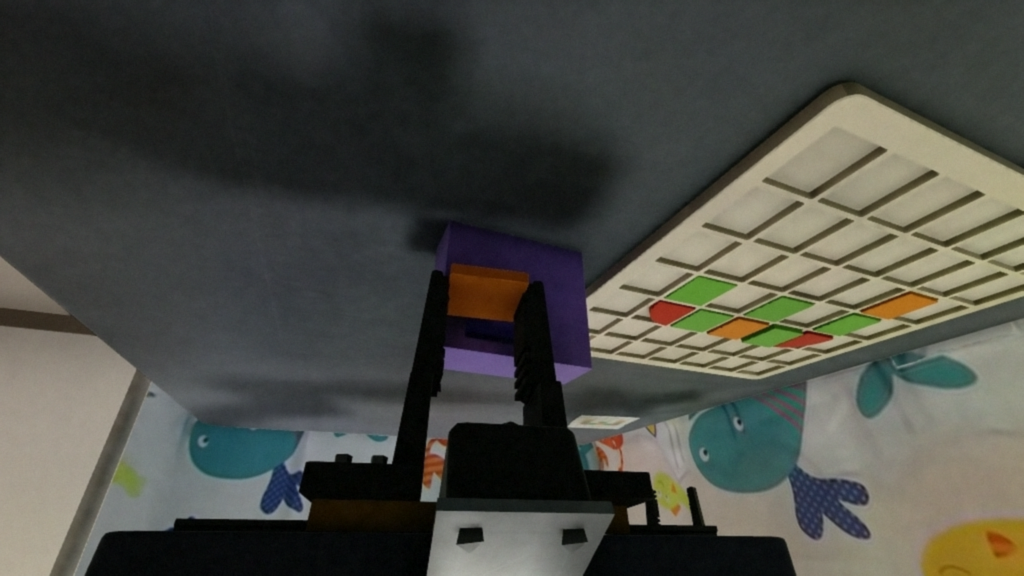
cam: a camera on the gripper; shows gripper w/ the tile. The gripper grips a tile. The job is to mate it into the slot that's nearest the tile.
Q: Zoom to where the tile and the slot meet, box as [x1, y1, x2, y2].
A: [310, 170, 560, 420]
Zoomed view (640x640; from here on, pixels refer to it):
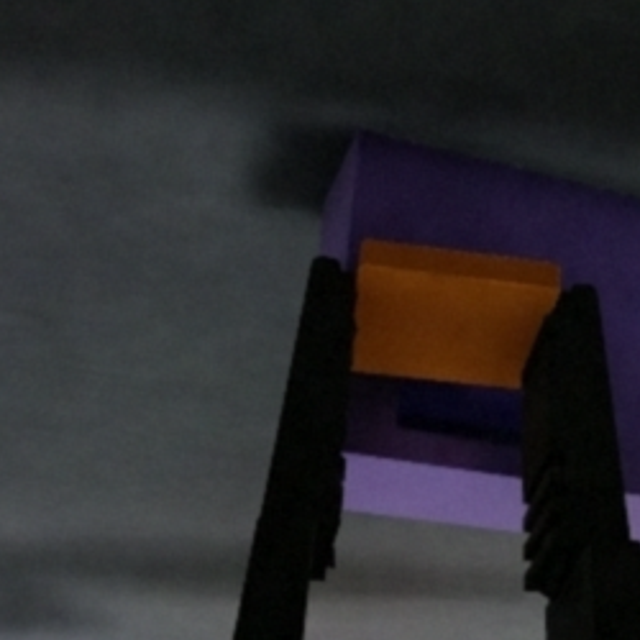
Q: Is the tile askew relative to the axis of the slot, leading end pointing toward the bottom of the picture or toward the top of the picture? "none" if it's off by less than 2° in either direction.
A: down
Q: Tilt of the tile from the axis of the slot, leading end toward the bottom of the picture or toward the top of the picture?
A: down
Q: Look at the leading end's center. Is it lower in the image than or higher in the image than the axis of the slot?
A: higher
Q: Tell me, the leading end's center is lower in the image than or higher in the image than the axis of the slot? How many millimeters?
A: higher, 2.1 mm
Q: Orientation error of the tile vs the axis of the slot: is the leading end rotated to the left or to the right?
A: right
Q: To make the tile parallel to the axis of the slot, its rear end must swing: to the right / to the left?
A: right
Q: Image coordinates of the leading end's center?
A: (434,367)
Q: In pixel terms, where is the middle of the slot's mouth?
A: (493,414)
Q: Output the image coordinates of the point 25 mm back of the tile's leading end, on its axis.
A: (461,269)
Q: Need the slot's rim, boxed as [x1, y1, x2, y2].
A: [396, 370, 582, 456]
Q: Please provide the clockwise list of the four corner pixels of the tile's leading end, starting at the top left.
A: (347,345), (521,364), (521,390), (344,371)
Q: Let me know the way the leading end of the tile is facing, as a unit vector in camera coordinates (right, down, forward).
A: [-0.20, 0.56, 0.80]
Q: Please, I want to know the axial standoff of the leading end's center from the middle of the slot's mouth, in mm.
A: 8.5 mm
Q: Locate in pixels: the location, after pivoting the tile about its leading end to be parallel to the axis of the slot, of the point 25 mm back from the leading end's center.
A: (496,292)
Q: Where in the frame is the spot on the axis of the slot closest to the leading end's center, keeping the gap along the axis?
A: (513,393)
